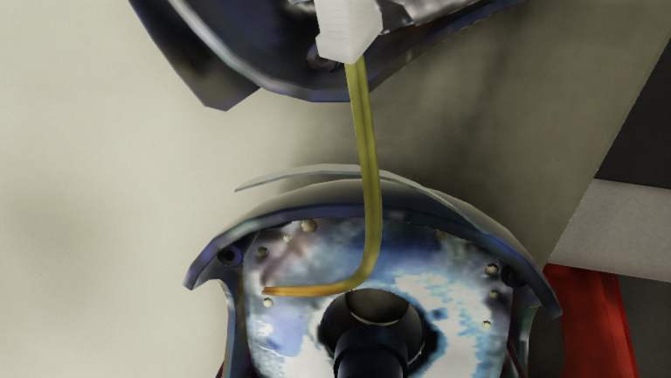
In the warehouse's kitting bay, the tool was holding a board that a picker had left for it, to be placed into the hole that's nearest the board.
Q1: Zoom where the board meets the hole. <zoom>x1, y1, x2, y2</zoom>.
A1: <zoom>290, 188, 480, 378</zoom>
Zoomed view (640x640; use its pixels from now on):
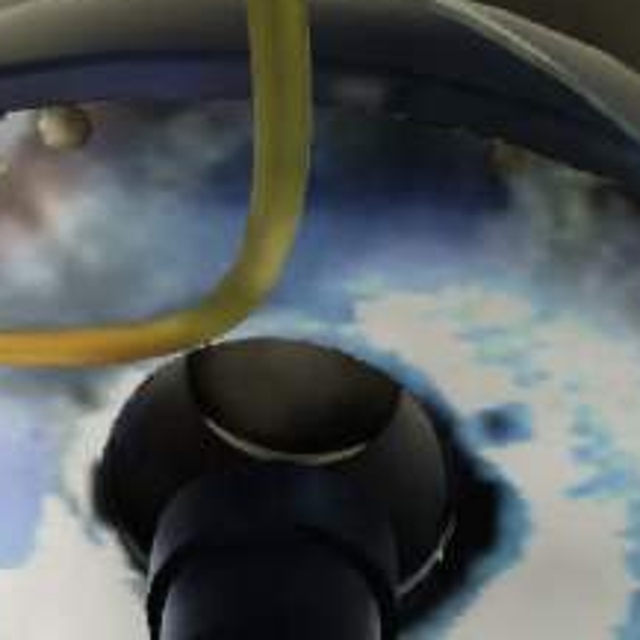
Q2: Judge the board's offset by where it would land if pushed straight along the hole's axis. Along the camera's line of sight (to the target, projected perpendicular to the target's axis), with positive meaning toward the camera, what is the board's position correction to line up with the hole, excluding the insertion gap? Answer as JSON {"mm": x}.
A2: {"mm": 2.5}
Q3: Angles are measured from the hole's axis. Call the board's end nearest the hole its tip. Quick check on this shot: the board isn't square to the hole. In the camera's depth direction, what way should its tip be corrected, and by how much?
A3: Away from the camera, 2°
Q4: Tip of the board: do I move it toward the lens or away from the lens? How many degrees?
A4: Away from the lens, 2°
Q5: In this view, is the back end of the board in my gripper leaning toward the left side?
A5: No
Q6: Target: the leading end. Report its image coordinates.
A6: (274, 551)
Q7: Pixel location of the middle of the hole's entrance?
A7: (277, 489)
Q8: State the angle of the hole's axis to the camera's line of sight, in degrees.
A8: 37°
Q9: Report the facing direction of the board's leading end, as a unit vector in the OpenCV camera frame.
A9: [0.09, -0.43, 0.90]
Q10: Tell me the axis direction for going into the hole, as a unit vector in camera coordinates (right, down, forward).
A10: [0.14, -0.39, 0.91]
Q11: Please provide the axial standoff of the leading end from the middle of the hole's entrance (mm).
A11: 3.2 mm
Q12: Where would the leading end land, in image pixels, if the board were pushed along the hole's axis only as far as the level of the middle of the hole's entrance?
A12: (278, 520)
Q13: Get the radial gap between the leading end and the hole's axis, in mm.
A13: 2.6 mm
